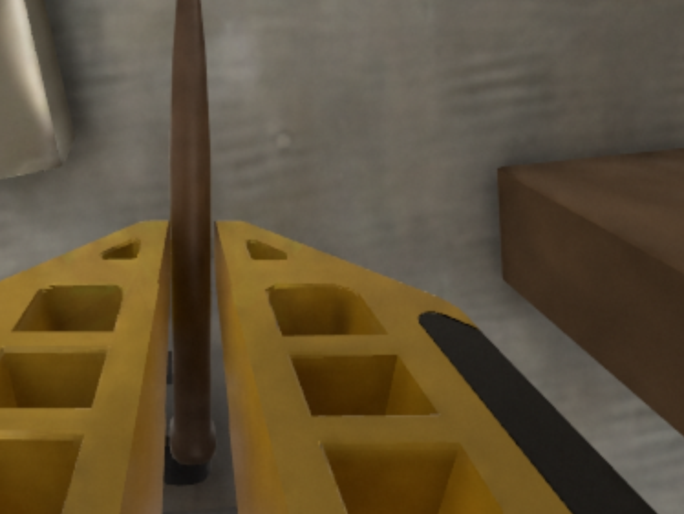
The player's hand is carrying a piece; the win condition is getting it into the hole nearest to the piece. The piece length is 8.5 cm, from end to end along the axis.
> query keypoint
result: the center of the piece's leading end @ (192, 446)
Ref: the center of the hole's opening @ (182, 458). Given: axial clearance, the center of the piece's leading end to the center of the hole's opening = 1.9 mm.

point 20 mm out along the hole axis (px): (179, 351)
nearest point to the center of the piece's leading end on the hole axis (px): (182, 448)
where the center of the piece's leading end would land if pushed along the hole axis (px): (192, 456)
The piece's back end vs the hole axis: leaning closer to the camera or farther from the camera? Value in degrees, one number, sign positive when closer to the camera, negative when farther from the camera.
+6
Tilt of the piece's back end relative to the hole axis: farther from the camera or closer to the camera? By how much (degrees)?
closer, 6°
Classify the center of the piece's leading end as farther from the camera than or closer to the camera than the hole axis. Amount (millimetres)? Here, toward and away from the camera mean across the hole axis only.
farther, 0.3 mm
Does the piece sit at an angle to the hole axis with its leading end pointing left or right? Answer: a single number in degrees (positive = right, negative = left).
-1
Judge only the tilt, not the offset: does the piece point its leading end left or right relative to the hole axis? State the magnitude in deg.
left, 1°
